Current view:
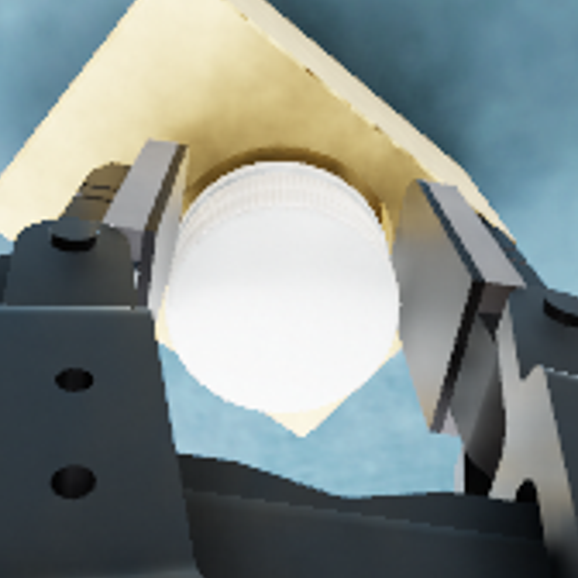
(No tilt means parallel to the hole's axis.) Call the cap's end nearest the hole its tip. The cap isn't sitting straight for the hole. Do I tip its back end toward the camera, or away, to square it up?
Away
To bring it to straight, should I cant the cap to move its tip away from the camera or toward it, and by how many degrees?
Tip toward the camera, 5°
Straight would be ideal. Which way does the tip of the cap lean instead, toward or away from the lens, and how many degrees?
Away from the lens, 5°
